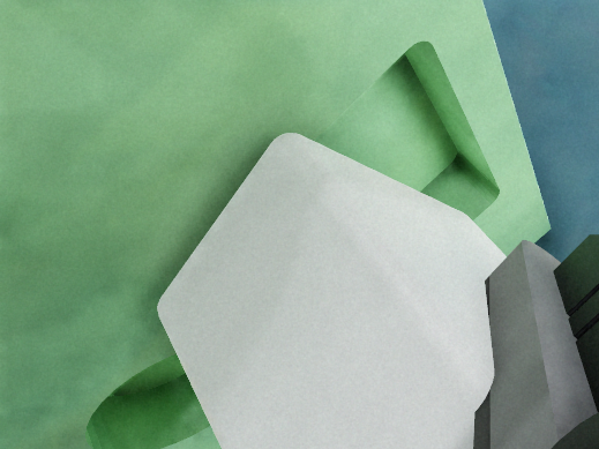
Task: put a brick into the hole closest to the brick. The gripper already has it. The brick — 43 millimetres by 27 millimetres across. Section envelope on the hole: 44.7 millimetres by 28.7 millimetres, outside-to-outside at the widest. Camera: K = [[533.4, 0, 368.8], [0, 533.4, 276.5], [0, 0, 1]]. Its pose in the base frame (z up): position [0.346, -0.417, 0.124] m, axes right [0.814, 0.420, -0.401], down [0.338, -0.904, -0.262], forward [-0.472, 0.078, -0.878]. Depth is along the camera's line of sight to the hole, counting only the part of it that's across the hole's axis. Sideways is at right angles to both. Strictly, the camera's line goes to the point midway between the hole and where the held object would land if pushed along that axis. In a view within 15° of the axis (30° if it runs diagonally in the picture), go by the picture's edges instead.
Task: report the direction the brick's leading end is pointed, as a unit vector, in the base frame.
[-0.89, 0.45, -0.01]

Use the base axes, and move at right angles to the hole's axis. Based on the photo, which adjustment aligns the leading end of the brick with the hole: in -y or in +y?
+y

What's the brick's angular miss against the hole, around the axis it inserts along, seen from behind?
14 degrees counterclockwise

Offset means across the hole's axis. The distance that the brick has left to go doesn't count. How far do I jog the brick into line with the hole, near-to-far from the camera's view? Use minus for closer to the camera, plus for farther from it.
+6 mm

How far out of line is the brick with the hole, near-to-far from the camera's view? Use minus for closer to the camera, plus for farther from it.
-6 mm

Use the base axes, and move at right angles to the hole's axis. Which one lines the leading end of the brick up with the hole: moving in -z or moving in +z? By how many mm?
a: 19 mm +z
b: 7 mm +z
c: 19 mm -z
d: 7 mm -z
d

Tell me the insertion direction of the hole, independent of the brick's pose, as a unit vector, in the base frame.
[-0.90, 0.44, 0.00]

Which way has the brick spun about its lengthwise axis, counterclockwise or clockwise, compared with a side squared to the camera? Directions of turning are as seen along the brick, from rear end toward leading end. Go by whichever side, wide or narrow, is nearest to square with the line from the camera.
Counterclockwise

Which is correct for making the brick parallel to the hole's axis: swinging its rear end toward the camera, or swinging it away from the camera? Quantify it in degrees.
0°

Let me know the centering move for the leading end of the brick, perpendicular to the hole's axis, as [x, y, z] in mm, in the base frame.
[5.0, 10.2, -6.8]
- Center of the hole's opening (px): [400, 201]
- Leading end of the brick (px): [332, 250]
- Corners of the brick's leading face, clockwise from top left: [278, 118], [464, 210], [362, 320], [145, 306]
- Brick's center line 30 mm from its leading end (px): [467, 432]
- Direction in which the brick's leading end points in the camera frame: [-0.53, -0.71, 0.46]
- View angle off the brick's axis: 58°
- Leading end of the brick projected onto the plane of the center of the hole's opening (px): [323, 237]
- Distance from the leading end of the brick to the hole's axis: 13 mm
